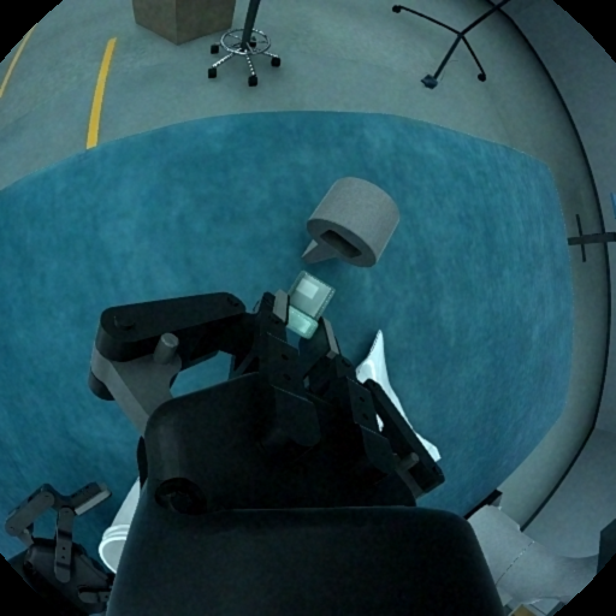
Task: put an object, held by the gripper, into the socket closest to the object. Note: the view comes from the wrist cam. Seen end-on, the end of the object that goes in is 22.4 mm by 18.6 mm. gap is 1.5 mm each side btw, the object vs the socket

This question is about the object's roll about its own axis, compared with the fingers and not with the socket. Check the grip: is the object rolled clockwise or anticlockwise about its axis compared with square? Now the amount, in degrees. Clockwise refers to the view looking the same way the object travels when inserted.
16° anticlockwise
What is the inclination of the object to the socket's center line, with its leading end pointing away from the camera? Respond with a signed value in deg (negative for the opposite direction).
-5
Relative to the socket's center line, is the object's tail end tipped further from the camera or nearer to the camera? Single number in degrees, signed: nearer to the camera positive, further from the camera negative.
-5
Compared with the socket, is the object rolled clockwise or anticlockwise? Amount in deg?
15° anticlockwise
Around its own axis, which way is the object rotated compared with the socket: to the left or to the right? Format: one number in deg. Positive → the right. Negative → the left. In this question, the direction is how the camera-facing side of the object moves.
-15
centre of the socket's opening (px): (340, 244)
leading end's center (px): (318, 281)
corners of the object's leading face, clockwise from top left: (302, 268), (336, 289), (332, 292), (301, 274)
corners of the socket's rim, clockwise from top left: (318, 236), (330, 228), (364, 254), (348, 258)
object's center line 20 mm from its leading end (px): (300, 310)
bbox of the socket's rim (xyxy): [318, 228, 364, 258]
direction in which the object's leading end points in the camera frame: [0.51, -0.86, 0.05]
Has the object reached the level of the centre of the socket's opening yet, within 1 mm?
no
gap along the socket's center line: 0.028 m
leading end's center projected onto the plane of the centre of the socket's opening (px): (341, 243)
